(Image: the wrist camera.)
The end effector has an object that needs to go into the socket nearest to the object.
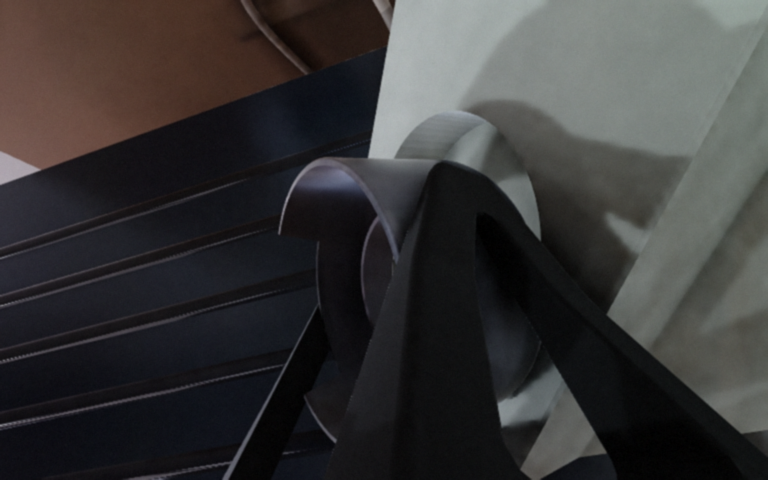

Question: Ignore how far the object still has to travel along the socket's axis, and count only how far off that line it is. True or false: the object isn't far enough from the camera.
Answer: True

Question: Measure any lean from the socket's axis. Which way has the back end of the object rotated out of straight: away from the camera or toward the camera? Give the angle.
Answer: Toward the camera, 4°

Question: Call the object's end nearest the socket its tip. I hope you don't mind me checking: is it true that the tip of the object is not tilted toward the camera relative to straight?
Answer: Yes

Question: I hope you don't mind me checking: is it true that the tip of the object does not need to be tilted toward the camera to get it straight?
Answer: No

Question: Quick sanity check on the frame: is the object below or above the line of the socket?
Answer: Below

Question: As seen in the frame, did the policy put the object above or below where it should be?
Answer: Below

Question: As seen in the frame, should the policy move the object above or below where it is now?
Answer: Above
